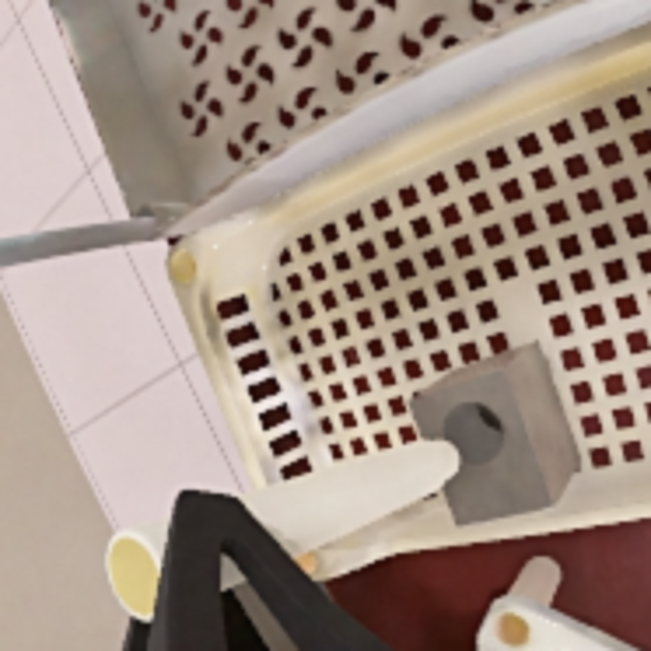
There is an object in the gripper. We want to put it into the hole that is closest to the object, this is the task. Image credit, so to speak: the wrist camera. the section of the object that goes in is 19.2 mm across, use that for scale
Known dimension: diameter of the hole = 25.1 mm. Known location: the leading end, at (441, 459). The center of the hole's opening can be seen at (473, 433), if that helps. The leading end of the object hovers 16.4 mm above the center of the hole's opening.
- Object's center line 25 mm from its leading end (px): (409, 472)
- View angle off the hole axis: 27.5°
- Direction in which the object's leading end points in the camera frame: [0.64, -0.19, 0.74]
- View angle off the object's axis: 27.3°
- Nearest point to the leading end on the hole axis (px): (457, 448)
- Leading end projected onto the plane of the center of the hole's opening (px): (457, 444)

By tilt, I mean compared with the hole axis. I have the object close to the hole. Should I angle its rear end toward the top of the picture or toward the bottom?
Bottom

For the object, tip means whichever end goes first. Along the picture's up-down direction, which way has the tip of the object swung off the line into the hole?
Downward

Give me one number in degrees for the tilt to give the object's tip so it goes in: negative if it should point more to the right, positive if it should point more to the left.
+4.7°

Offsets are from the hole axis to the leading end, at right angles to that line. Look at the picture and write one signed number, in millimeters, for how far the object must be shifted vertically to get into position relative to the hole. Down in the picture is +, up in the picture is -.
-6 mm
